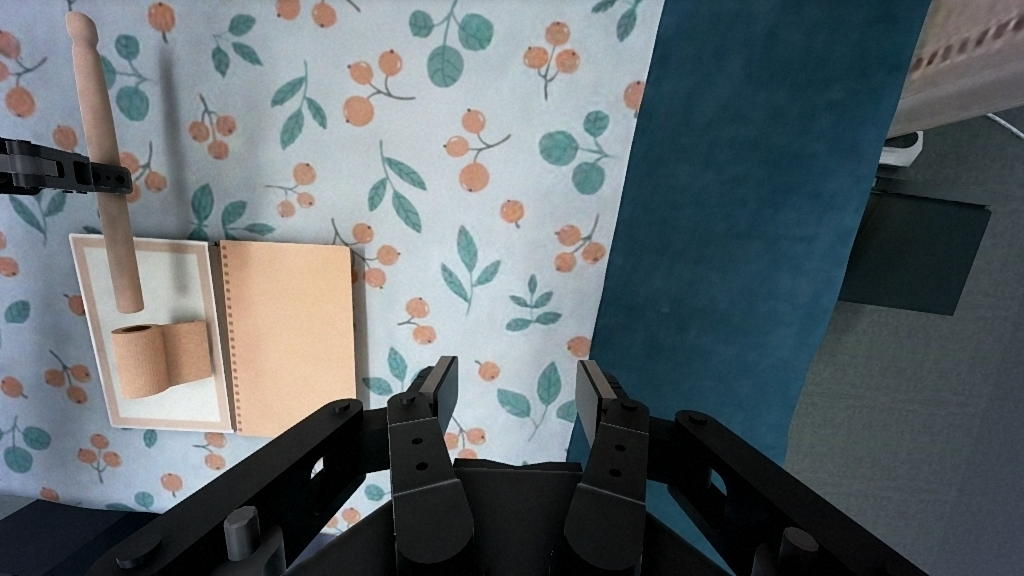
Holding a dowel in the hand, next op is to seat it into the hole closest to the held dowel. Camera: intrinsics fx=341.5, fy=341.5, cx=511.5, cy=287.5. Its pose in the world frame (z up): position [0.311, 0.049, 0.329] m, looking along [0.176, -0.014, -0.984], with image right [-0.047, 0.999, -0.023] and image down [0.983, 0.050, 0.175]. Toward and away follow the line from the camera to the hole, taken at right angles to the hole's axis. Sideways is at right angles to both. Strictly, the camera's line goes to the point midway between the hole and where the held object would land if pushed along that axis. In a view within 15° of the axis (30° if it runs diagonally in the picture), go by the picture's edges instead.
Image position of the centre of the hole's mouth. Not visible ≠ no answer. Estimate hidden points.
(136, 328)

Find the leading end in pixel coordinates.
(131, 313)

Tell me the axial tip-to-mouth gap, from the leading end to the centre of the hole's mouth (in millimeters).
15

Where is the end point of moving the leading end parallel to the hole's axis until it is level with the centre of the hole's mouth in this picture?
(134, 329)

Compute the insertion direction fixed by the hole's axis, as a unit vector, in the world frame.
[1.00, 0.00, 0.00]

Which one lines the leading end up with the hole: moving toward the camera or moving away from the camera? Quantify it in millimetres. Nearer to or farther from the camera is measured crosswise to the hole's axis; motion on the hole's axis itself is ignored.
Hard to tell from this view: probably between 10 mm toward and 6 mm away. A closer look or another angle would help.

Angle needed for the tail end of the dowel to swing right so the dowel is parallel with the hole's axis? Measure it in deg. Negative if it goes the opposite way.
1

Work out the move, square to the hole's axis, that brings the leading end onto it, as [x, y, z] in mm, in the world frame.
[0.0, 0.1, -2.1]

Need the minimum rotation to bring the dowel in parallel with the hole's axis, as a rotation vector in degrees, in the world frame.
[0, -2, 1]

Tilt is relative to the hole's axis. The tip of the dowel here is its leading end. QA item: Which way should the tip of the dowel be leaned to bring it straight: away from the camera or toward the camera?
The tip should be leaned 2° toward the camera.

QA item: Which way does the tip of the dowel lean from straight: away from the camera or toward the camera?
The tip leans 2° away from the camera.

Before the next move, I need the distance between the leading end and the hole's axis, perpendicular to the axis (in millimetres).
2
